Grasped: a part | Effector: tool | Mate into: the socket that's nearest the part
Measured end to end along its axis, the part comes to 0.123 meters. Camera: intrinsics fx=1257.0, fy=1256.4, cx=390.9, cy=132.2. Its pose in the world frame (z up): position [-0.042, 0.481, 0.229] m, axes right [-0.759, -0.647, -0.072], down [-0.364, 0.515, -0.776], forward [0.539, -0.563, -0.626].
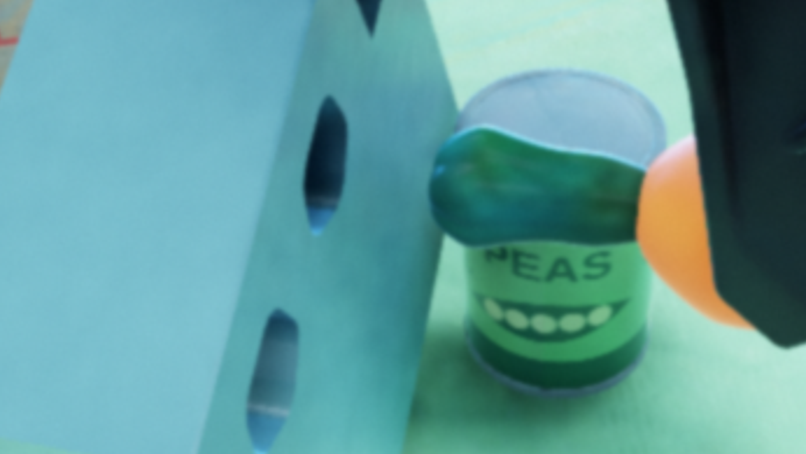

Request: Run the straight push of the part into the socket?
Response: Not yet. Swing the part's rear end 3° further from the camera, pivoting on its leading end. Then guide it straight in.

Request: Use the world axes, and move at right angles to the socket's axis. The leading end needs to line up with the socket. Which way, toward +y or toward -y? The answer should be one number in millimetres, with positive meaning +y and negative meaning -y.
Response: -0.7

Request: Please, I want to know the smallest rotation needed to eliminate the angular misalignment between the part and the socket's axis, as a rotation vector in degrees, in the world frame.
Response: [1, -3, 2]

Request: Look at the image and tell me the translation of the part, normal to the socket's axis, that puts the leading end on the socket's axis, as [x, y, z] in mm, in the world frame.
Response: [0.3, -0.7, 0.2]

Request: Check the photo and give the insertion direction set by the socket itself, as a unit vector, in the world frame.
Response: [0.90, 0.43, 0.00]
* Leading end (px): (435, 181)
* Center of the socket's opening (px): (326, 164)
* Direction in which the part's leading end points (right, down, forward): [-0.95, -0.09, 0.30]
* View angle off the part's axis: 75°
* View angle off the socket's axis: 73°
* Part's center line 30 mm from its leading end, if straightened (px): (643, 207)
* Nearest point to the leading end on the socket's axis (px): (436, 177)
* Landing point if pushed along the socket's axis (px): (325, 168)
